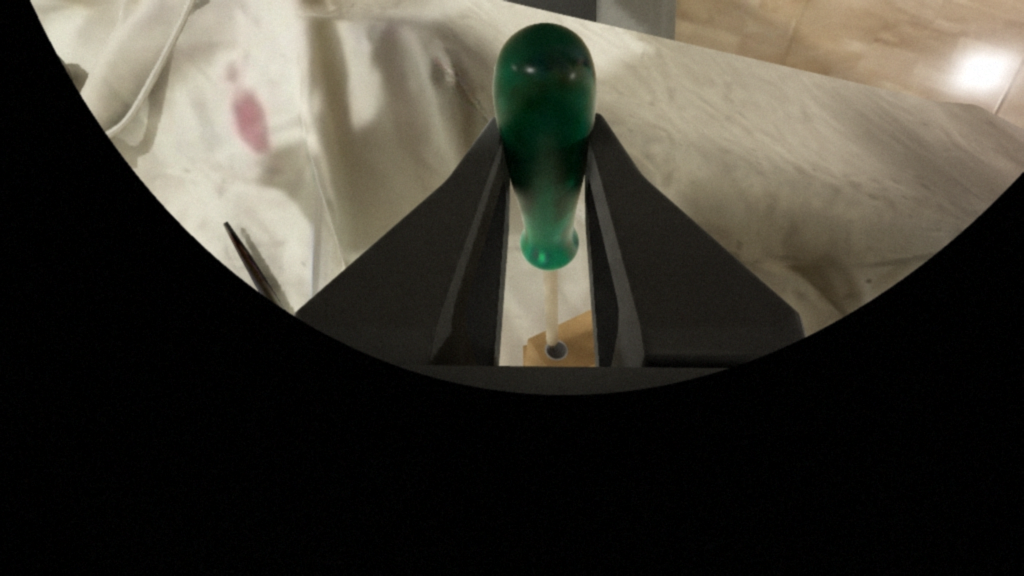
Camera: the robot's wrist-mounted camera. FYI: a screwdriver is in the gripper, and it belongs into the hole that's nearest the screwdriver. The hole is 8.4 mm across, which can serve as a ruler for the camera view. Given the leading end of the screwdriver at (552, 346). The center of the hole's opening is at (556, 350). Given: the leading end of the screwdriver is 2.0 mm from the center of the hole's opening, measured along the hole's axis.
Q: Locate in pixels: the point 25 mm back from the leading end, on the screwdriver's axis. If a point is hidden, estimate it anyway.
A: (551, 322)
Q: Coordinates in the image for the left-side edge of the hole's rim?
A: (546, 348)
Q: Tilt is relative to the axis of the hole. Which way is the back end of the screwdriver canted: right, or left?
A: It's canted left.
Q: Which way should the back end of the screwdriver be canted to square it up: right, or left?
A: It should be canted right.
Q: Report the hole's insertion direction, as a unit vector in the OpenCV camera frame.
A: [-0.03, 0.61, 0.79]
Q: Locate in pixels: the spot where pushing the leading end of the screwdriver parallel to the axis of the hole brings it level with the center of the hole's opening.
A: (552, 349)
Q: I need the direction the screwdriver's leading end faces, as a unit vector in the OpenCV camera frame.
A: [0.07, 0.47, 0.88]
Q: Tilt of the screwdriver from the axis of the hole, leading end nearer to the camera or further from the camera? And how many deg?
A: 11° further
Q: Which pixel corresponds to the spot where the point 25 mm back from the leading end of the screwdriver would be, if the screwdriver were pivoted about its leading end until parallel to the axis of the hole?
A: (558, 312)
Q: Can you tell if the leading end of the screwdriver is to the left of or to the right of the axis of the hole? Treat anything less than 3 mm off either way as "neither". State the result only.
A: neither
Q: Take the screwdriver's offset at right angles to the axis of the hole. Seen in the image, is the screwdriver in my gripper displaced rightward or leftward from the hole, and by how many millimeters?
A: Leftward, 2 mm
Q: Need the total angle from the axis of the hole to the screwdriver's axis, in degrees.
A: 11
